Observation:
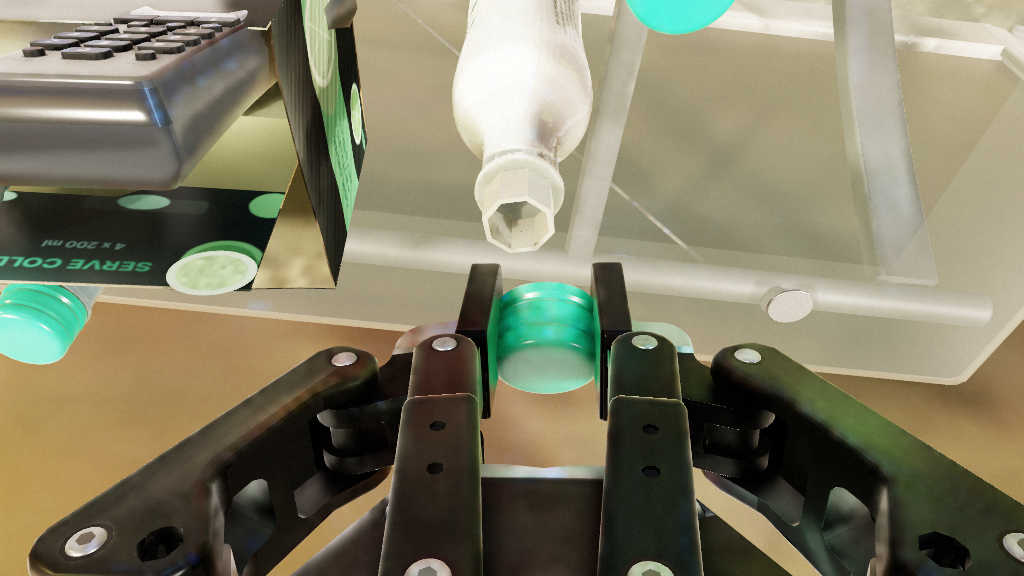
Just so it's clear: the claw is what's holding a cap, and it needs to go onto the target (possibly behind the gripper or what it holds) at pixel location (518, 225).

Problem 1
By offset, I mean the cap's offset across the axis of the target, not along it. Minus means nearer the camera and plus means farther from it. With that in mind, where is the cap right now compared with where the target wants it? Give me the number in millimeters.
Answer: +2.9 mm
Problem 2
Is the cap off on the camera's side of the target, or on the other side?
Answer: the other side
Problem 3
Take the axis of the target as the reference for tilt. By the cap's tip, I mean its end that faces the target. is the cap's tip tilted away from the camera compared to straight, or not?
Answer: no
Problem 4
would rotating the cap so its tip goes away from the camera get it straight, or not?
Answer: yes
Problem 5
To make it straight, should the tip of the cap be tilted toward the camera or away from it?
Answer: The tip should be tilted 10° away from the camera.
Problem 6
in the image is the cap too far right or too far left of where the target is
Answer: too far right
